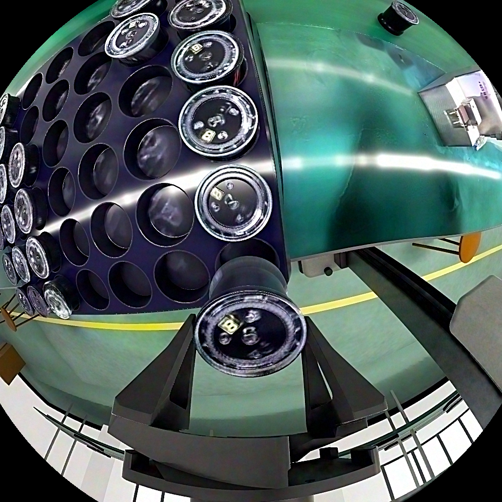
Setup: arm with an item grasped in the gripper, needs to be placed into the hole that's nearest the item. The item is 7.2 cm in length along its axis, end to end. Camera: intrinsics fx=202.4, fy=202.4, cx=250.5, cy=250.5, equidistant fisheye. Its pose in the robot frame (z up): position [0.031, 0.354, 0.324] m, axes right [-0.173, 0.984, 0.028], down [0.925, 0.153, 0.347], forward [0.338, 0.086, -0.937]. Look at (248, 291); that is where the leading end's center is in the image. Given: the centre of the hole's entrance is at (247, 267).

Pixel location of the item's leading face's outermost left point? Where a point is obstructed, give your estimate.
(211, 292)

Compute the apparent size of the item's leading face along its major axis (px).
75

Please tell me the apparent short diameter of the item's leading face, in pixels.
67

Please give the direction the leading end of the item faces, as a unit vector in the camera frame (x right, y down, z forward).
[-0.03, -0.24, 0.97]

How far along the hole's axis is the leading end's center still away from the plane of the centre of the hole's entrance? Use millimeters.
Can't tell exactly from this far: roughly 47 to 71 mm. A closer look would settle it.

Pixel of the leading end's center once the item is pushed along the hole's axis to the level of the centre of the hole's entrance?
(247, 267)

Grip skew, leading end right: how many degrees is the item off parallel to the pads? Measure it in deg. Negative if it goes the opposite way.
0

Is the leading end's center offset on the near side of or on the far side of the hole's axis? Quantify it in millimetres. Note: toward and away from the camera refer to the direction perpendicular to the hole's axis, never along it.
0 mm

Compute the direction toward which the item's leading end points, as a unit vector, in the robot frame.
[0.11, 0.02, -0.99]

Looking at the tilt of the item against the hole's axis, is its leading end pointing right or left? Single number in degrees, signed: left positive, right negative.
0

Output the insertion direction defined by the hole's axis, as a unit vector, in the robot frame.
[0.00, 0.00, -1.00]

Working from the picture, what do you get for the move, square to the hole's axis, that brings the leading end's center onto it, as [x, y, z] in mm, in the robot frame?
[0.5, -0.3, 0.0]

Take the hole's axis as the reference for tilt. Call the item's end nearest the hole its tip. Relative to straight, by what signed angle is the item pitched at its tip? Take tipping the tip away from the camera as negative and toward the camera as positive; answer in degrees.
-6°

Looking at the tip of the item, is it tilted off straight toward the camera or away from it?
Away
